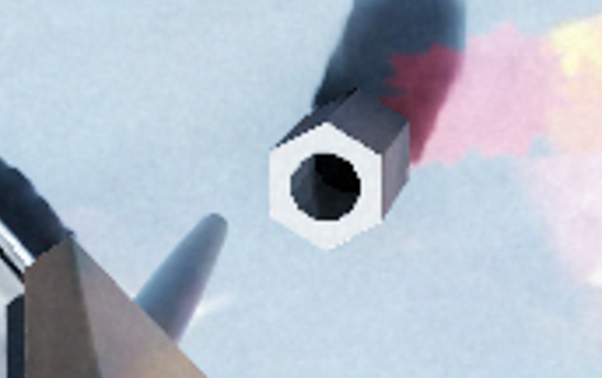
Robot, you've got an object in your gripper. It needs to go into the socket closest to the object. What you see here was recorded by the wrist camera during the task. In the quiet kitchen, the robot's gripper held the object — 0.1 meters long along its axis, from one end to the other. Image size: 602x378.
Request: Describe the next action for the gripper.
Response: Tilt the object's back end 7° left and 3° toward the bottom of the picture, pivoting on its leading end. Move the object 8.4 mm right. Then slide it straight in.
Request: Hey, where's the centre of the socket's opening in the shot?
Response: [325, 186]
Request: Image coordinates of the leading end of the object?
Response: [213, 228]
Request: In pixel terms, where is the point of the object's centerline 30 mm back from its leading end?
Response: [171, 295]
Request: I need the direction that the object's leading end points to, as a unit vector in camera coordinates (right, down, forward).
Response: [-0.02, -0.06, 1.00]
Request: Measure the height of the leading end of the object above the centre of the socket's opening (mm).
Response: 23.4 mm
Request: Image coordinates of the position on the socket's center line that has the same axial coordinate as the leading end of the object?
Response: [284, 237]
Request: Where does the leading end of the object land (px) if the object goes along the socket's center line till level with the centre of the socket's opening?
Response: [260, 178]
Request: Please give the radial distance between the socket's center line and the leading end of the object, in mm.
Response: 8.4 mm
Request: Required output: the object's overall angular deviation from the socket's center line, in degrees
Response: 7°
